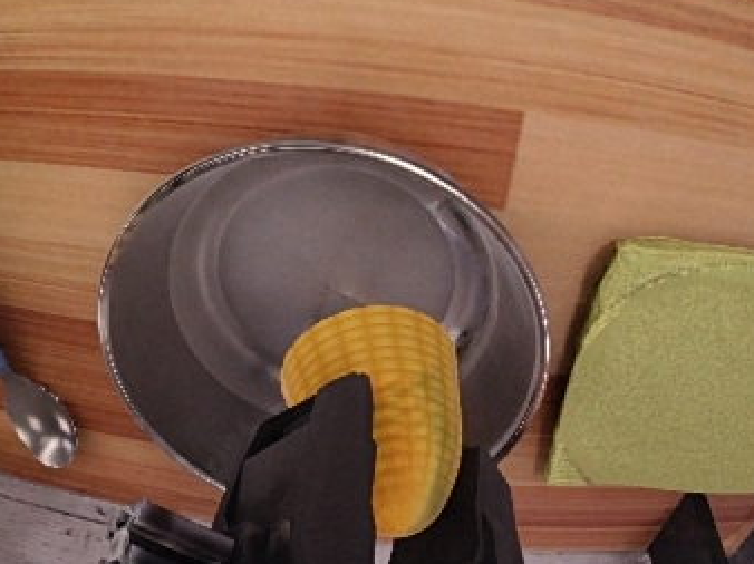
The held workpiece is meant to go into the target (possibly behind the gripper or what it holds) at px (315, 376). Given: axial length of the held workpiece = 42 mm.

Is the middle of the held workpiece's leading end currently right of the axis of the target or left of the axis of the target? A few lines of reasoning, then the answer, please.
Leading end at (369, 374), target at (315, 376)
Gap along the axis ≈ 6.9 mm
Pushed straight in, it lands at (371, 356)
Its miss has a component of 52.2 px right
Scale that way ≈ 4.16 px/mm
Offset = 52.2 / 4.16 = 12.5 mm
=> Right
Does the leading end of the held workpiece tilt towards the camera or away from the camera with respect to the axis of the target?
Towards
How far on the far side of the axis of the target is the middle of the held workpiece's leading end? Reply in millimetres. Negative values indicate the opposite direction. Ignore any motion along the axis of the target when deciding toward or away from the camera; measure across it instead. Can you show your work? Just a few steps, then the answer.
Leading end at (369, 374), target at (315, 376)
Gap along the axis ≈ 6.9 mm
Pushed straight in, it lands at (371, 356)
Its miss has a component of 27.5 px towards the camera
Scale that way ≈ 3.16 px/mm
Offset = 27.5 / 3.16 = 8.7 mm
=> -8.7
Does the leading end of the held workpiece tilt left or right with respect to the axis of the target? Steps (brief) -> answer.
Leading end at (369, 374)
30 mm back along its center line: (392, 480)
If it were straight, that would be at (361, 474)
The difference has a component of 32.2 px right
At about 5.17 px/mm, that's 32.2 / 5.17 = 6.2 mm
Its rear end leans asin(6.2 / 30) = 12° that way, so its leading end points left
=> Left
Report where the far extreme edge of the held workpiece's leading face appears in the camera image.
(358, 432)
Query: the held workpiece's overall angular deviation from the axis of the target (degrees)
12°
